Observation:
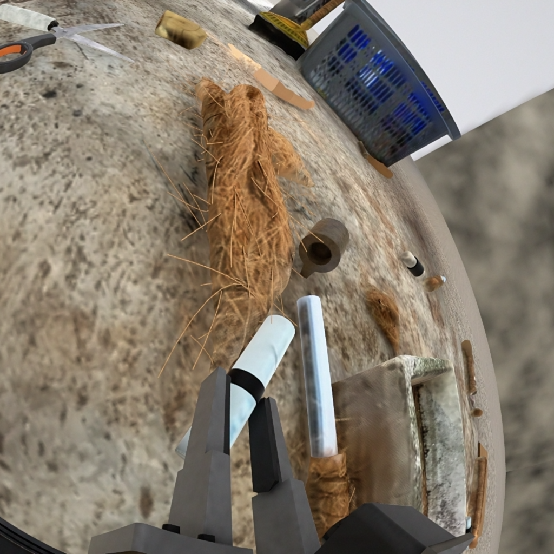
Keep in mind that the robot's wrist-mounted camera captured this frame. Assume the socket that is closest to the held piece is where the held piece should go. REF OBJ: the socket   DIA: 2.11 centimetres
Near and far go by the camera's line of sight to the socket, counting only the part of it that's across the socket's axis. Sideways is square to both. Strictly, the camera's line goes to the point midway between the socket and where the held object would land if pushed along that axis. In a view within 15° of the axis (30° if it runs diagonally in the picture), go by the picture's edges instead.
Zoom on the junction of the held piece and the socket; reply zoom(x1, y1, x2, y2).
zoom(160, 190, 380, 410)
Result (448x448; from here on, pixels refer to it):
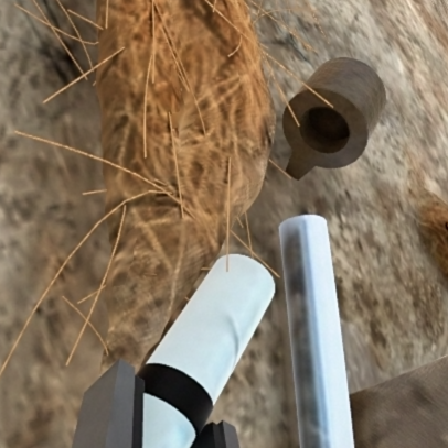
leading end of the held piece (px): [244, 279]
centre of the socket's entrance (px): [324, 130]
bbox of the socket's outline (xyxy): [299, 106, 349, 153]
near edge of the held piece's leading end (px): [257, 260]
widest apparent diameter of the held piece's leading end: 67 px
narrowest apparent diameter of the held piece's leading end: 44 px
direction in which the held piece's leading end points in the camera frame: [0.39, -0.51, 0.77]
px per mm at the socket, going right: 2.5
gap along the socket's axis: 86.5 mm
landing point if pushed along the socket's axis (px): [331, 140]
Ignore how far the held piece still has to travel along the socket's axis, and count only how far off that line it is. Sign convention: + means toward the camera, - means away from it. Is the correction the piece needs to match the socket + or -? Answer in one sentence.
The correction is +.
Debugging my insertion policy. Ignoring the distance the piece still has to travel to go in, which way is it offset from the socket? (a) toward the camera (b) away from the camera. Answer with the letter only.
b
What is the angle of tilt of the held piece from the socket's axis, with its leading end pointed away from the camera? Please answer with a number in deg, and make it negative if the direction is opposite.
1
